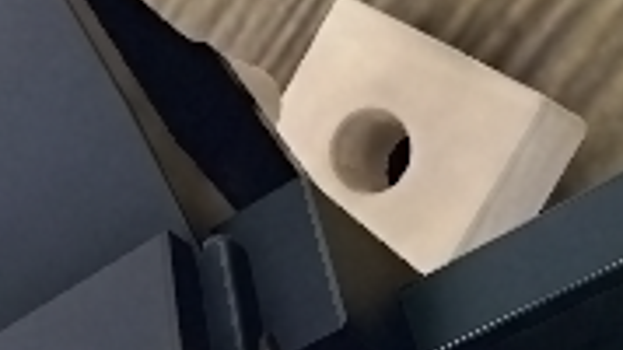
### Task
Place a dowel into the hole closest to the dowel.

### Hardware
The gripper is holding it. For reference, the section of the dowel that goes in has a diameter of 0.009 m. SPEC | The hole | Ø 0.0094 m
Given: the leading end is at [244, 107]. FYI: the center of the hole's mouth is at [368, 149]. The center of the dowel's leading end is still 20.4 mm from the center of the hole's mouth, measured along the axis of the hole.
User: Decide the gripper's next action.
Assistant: Tilt the dowel's tail end 4° away from the camera, pivoting on its leading end. Shift the dowel 4.1 mm towards the camera. Then guide it straight in.

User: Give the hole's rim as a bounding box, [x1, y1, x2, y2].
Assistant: [329, 107, 408, 192]

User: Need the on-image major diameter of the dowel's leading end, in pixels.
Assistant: 85

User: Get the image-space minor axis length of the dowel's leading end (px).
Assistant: 74

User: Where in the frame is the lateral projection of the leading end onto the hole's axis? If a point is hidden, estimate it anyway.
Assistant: [277, 115]
